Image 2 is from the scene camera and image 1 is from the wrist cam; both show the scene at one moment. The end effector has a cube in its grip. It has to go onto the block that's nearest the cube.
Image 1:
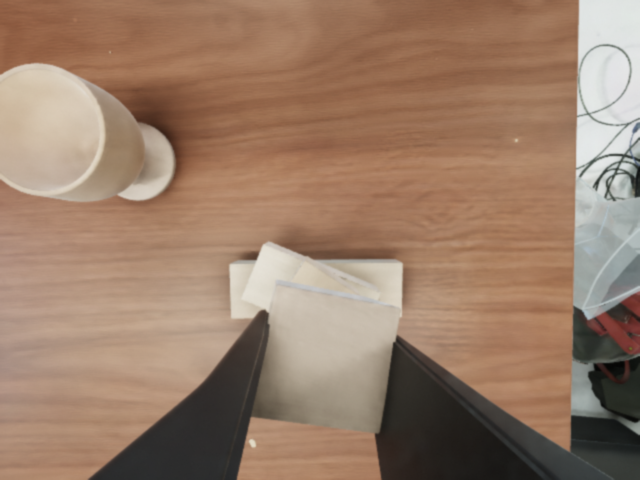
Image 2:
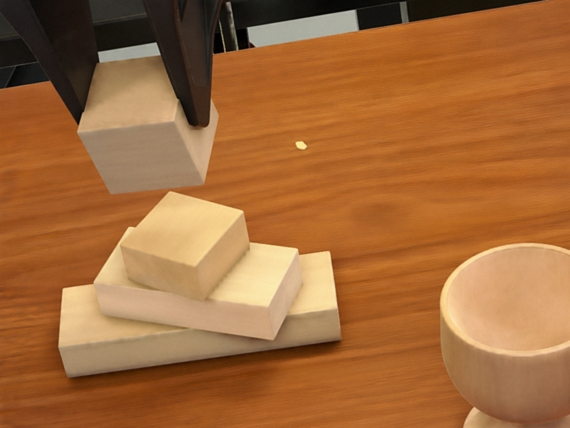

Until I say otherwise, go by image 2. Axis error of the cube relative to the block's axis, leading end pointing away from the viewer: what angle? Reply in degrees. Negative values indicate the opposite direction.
7.3

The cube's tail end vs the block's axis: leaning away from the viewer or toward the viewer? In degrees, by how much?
Toward, 7.3°

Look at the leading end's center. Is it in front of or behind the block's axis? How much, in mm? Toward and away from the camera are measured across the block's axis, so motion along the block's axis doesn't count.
In front, 0.6 mm

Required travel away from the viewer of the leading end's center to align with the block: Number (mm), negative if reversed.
0.6

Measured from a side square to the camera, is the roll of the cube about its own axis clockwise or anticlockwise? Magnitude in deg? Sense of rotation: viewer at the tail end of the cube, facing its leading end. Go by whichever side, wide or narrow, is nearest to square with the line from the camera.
Clockwise, 28.6°

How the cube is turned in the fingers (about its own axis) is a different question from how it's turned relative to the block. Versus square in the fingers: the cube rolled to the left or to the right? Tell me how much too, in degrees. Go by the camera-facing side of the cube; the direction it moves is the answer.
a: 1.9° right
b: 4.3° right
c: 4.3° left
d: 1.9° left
d

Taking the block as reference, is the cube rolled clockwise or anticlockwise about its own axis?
Anticlockwise

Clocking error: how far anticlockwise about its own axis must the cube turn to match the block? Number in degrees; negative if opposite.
-21.0
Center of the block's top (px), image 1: [314, 307]
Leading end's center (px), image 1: [312, 332]
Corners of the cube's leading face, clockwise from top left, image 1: [275, 278], [365, 296], [348, 385], [255, 371]
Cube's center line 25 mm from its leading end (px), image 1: [326, 356]
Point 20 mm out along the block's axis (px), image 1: [313, 324]
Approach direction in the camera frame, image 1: [0.00, -0.07, 1.00]
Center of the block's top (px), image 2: [181, 227]
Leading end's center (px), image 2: [165, 155]
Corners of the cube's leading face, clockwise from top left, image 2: [128, 125], [219, 115], [204, 186], [110, 195]
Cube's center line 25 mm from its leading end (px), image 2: [137, 97]
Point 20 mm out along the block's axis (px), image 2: [170, 176]
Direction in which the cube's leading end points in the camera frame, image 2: [0.28, 0.64, 0.71]
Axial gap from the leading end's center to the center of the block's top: 28.5 mm
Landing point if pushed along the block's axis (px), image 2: [181, 228]
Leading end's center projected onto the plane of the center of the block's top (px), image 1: [314, 306]

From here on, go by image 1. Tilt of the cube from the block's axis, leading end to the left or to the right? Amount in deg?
Left, 8.5°

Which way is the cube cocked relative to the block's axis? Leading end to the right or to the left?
Left

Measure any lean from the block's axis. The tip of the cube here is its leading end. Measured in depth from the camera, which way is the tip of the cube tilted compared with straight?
Away from the camera

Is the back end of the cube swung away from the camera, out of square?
No
